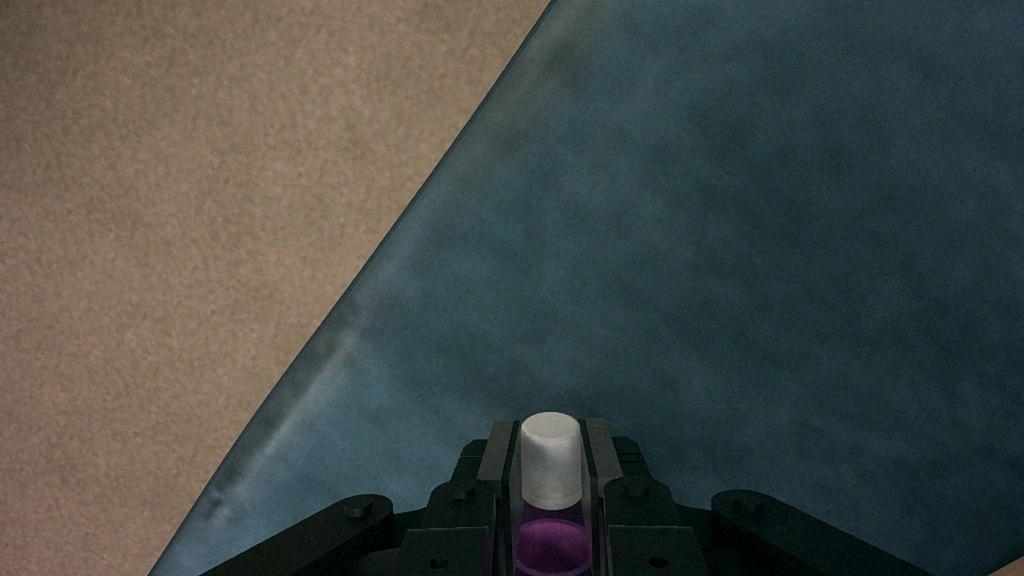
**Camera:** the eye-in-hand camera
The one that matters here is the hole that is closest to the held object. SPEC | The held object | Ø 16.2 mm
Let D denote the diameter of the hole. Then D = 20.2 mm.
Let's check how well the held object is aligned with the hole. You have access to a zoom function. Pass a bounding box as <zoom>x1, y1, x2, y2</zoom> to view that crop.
<zoom>430, 346, 660, 576</zoom>
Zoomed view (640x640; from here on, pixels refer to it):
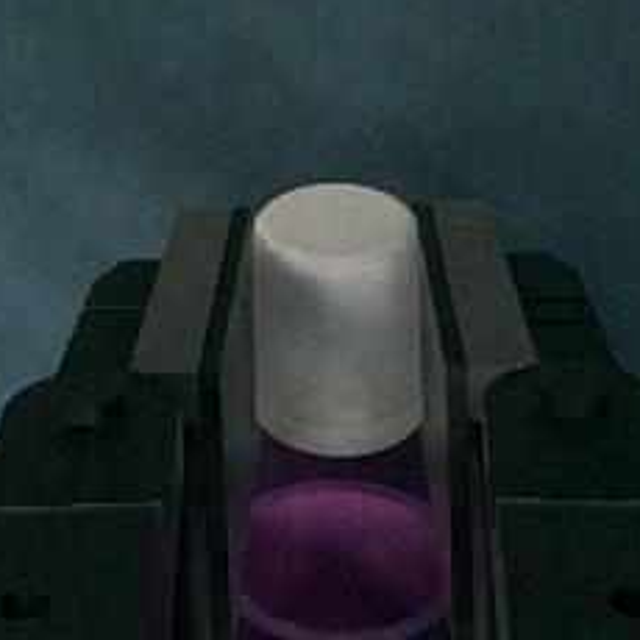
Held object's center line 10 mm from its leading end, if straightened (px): x=338, y=299
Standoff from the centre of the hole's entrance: 13.9 mm

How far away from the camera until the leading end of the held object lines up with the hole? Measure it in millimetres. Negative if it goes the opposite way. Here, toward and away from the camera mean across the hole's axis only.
-3.5
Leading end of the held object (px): x=339, y=399

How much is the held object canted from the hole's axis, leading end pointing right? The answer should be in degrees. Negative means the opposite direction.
0
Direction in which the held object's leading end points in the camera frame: [0.03, 0.95, 0.30]
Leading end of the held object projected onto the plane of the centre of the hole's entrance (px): x=340, y=532
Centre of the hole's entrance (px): x=339, y=557
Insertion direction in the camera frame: [0.02, 0.98, 0.21]

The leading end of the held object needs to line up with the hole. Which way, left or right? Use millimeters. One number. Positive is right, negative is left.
0.0
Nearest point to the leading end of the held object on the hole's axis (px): x=338, y=420

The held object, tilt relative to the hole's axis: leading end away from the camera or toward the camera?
Away

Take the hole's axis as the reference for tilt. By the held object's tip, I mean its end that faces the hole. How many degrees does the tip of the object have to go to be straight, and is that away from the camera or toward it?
5°, toward the camera
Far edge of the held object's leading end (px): x=338, y=346
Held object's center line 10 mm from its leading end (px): x=337, y=305
